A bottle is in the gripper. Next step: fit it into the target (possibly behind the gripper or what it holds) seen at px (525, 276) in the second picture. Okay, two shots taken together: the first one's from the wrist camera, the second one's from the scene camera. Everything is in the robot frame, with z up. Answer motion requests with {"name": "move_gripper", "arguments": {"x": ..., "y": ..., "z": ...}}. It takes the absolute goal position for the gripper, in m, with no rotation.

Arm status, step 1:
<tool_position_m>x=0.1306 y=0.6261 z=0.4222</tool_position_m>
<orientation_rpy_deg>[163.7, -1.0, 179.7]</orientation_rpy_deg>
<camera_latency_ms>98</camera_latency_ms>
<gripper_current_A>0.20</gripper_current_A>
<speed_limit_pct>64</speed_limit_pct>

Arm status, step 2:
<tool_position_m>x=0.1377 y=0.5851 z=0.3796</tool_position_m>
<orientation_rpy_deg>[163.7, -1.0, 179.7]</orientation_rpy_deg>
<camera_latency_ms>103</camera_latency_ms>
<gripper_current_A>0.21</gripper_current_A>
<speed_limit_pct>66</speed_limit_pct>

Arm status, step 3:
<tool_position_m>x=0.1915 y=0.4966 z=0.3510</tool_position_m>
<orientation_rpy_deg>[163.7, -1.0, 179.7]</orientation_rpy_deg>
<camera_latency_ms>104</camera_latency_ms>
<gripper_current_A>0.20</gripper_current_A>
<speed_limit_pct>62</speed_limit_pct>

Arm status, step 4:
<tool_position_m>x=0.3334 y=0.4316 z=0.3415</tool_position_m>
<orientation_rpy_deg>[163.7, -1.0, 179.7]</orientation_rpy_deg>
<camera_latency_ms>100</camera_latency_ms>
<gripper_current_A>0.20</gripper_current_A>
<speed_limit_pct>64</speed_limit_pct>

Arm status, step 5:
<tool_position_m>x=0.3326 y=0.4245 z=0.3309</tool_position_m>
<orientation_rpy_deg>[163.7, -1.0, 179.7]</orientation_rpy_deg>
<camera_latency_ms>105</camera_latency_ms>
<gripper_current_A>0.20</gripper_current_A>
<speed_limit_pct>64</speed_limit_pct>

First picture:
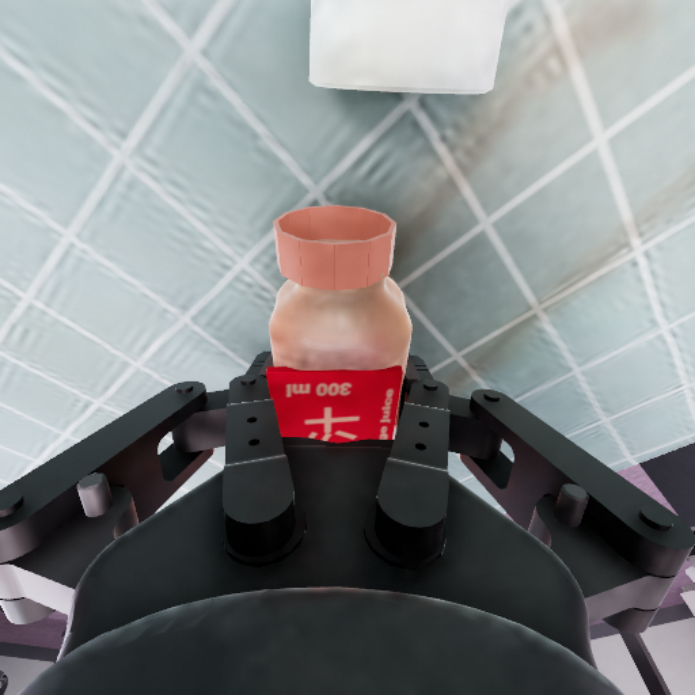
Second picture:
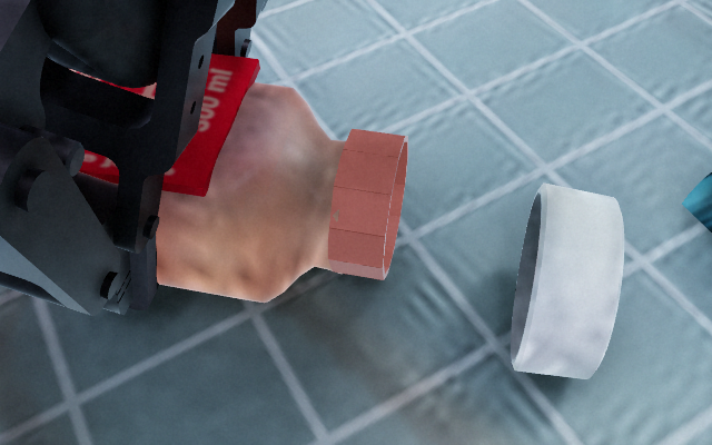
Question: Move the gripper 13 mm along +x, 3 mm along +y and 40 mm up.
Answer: {"name": "move_gripper", "arguments": {"x": 0.3456, "y": 0.4275, "z": 0.3709}}

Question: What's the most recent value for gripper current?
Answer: 0.20 A
